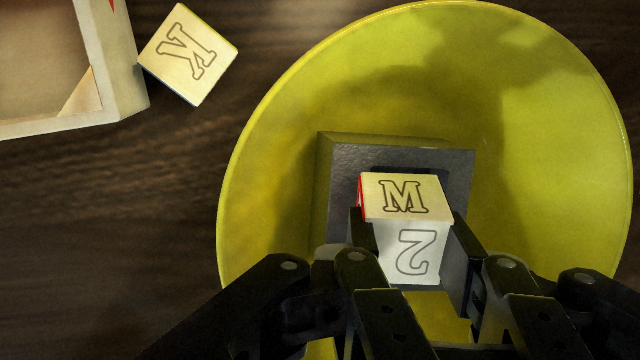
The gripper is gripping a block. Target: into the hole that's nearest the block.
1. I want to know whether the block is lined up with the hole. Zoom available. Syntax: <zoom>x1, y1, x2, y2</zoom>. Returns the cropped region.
<zoom>250, 50, 490, 290</zoom>
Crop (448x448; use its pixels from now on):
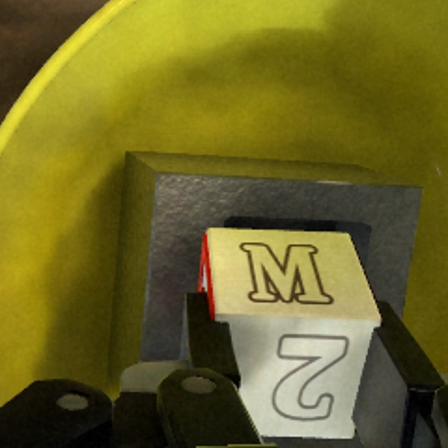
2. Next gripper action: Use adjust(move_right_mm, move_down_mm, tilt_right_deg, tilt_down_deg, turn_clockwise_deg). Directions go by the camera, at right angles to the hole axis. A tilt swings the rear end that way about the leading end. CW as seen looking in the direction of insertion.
adjust(10.3, 5.6, 12, -17, 5)
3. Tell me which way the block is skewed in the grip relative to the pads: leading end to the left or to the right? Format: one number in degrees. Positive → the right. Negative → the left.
0.2
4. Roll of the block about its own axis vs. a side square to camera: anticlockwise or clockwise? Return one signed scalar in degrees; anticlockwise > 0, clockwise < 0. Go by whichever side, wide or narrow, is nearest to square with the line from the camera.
-17.0
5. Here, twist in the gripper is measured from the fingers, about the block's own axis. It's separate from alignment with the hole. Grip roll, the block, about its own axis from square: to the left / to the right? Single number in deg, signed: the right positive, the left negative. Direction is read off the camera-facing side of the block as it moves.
-0.8
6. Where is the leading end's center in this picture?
(269, 287)
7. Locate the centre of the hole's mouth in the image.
(290, 292)
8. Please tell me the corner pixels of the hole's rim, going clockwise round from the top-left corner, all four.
(223, 215), (372, 222), (351, 362), (207, 361)
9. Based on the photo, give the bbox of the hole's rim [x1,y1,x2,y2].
[207, 215, 372, 362]
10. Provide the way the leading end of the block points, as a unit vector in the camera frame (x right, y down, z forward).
[0.02, -0.51, 0.86]
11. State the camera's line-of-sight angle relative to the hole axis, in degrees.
27.8
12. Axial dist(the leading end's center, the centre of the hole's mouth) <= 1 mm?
no
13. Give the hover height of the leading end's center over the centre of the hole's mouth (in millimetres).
13
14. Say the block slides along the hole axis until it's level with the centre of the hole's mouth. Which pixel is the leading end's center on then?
(249, 271)
